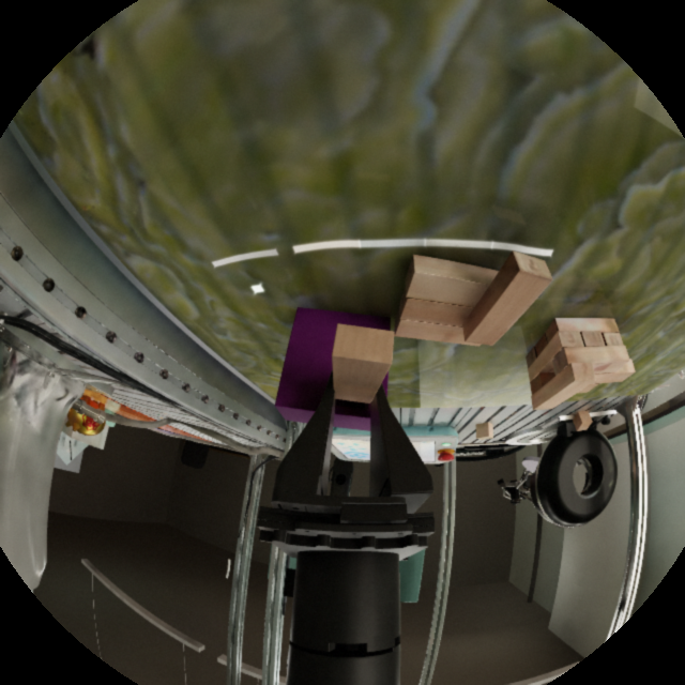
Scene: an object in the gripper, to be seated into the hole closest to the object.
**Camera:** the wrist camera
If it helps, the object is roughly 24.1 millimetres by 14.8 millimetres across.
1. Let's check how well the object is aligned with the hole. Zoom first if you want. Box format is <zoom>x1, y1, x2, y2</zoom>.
<zoom>290, 290, 410, 410</zoom>
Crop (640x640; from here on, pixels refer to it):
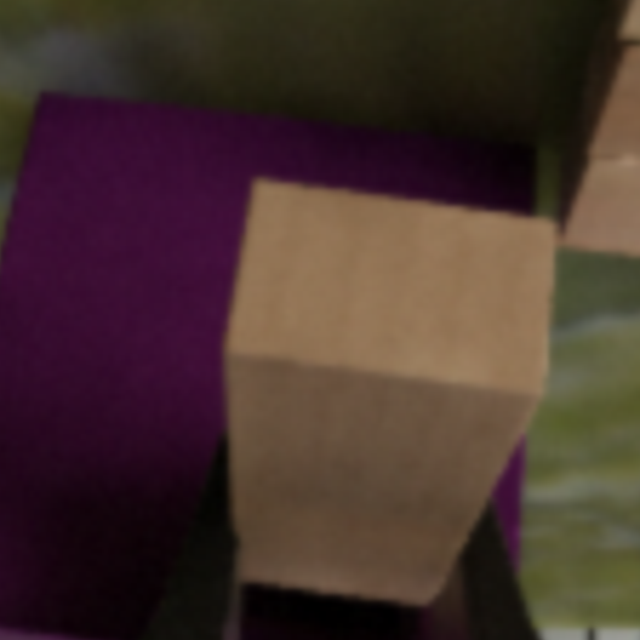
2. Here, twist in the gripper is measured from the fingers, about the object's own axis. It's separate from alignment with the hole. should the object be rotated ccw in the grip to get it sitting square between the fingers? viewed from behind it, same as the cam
yes
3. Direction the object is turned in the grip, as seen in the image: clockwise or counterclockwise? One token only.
clockwise
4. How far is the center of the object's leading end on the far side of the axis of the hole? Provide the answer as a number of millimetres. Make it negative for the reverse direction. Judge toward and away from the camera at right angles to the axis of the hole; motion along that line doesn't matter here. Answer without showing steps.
1
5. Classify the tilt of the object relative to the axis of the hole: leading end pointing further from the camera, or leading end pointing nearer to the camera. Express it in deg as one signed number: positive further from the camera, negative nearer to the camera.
4
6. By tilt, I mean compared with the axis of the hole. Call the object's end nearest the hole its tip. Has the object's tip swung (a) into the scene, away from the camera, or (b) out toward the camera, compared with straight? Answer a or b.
a
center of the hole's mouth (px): (319, 557)
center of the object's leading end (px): (340, 536)
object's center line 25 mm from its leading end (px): (353, 476)
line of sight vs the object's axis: 15°
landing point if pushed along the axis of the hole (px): (336, 555)
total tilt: 4°
